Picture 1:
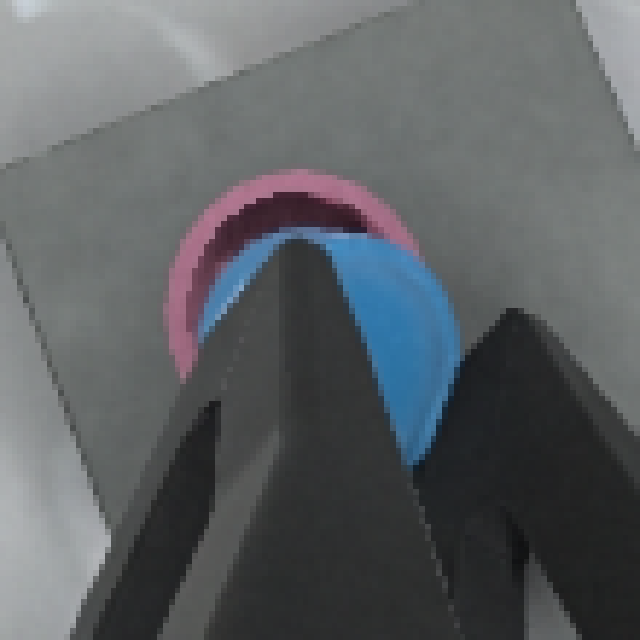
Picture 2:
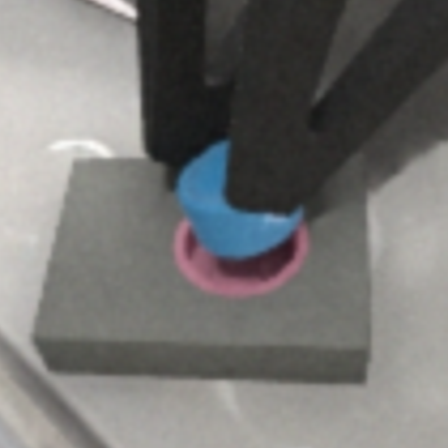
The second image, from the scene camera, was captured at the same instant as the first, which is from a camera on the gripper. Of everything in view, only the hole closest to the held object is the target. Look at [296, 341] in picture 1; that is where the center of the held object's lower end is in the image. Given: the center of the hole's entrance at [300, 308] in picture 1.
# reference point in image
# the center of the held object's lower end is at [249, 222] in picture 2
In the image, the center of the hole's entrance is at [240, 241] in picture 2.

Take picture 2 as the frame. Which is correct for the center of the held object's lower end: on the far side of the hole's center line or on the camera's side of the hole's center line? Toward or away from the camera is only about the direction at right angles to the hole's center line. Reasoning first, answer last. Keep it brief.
Leading end at [249, 222], hole at [240, 241]
Gap along the axis ≈ 2.9 mm
Pushed straight in, it lands at [250, 232]
Its miss has a component of 7.8 px away from the camera
Scale that way ≈ 4.35 px/mm
Offset = 7.8 / 4.35 = 1.8 mm
Final answer: far side
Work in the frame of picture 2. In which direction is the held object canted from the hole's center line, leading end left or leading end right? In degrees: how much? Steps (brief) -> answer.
Leading end at [249, 222]
10 mm back along its center line: [233, 178]
If it were straight, that would be at [247, 183]
The difference has a component of 12.8 px left
At about 6.05 px/mm, that's 12.8 / 6.05 = 2.1 mm
Its rear end leans asin(2.1 / 10) = 12° that way, so its leading end points right
Final answer: 12 degrees right
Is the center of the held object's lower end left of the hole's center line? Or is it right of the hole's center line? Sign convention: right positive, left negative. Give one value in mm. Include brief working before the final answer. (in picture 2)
Leading end at [249, 222], hole at [240, 241]
Gap along the axis ≈ 2.9 mm
Pushed straight in, it lands at [250, 232]
Its miss has a component of 10.5 px right
Scale that way ≈ 5.64 px/mm
Offset = 10.5 / 5.64 = 1.9 mm
Final answer: 1.9
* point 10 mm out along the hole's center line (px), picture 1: [319, 317]
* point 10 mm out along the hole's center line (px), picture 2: [237, 204]
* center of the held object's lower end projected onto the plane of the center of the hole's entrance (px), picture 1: [291, 338]
